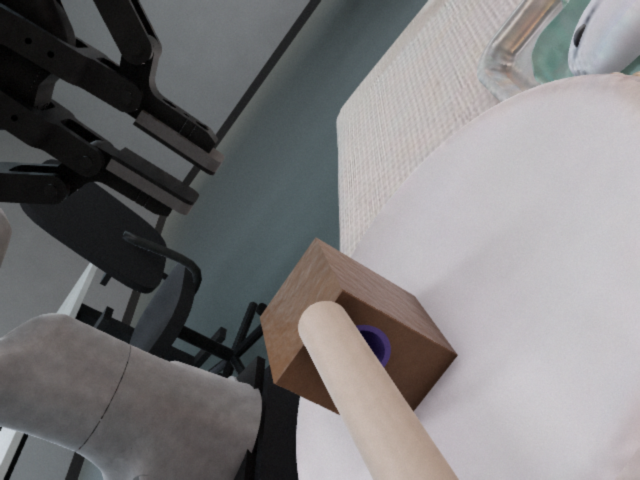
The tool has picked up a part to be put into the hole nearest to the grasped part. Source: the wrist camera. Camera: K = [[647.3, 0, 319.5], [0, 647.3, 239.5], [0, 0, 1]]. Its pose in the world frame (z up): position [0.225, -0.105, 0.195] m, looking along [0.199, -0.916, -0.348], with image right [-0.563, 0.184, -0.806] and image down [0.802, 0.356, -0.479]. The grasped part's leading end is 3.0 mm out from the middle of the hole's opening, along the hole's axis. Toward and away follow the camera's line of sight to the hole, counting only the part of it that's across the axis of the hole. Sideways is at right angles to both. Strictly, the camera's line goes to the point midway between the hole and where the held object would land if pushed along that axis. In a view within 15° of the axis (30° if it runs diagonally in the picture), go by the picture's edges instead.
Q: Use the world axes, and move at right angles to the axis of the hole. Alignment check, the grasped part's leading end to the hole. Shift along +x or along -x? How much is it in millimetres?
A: 5 mm +x
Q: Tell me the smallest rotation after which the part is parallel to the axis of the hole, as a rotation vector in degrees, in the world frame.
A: [6, 0, -2]
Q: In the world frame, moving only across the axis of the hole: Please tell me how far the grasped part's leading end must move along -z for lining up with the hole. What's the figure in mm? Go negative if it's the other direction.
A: 19
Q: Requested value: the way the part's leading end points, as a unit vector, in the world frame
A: [0.03, -0.99, 0.11]
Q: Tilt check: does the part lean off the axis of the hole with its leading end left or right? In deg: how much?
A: 4.9 degrees left
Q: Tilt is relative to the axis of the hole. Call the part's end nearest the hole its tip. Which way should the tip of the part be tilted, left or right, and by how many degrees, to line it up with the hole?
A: Right, 4.9 degrees
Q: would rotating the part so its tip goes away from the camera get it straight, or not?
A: yes
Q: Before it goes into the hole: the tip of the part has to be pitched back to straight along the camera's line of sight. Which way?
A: Away from the lens
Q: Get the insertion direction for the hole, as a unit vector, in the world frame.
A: [0.00, -1.00, 0.00]
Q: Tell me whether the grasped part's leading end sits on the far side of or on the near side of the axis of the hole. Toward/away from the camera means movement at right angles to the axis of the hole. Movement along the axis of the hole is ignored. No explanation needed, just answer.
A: near side
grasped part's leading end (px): [321, 320]
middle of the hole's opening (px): [359, 353]
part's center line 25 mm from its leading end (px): [347, 365]
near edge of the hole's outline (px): [350, 332]
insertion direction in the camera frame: [-0.18, -0.36, 0.92]
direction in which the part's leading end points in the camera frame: [-0.29, -0.38, 0.88]
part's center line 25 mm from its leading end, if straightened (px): [338, 364]
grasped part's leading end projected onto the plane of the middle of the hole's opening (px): [319, 316]
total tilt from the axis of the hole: 6.3 degrees
